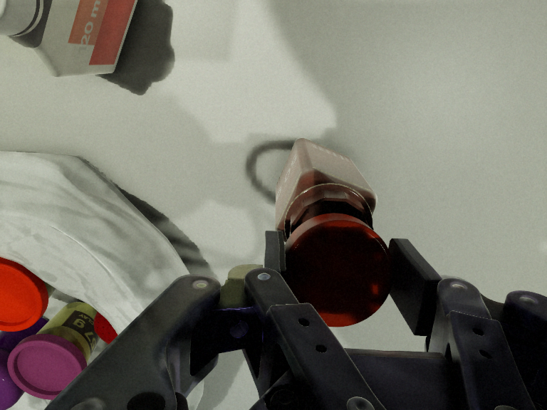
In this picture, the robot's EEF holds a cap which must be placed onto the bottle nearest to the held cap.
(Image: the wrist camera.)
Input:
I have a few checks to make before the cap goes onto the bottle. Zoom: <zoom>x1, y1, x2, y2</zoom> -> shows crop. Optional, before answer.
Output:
<zoom>180, 140, 400, 360</zoom>
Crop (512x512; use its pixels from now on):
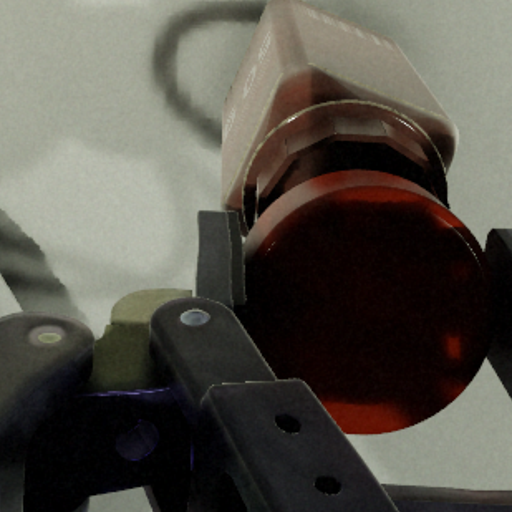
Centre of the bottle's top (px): [352, 224]
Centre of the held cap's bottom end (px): [354, 289]
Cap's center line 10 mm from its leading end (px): [364, 306]
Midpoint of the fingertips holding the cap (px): [352, 263]
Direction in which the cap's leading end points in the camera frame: [-0.02, -0.14, 0.99]
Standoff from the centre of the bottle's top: 15.2 mm
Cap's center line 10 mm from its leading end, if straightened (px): [361, 317]
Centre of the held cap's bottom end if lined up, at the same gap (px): [362, 260]
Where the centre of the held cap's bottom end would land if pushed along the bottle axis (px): [344, 251]

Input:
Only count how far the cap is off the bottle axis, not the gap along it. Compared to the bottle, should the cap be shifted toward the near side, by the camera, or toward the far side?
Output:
Toward the near side, 5.2 mm.

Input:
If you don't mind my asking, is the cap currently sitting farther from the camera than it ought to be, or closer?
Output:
farther

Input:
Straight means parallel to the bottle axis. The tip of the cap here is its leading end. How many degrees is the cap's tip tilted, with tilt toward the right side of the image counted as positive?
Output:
-5.4°

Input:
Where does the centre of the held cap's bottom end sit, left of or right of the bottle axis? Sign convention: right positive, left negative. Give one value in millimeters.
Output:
-2.7

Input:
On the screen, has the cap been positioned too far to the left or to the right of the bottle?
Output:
It has been positioned too far to the left.

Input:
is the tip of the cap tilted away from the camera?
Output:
yes

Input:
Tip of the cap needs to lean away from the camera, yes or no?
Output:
No
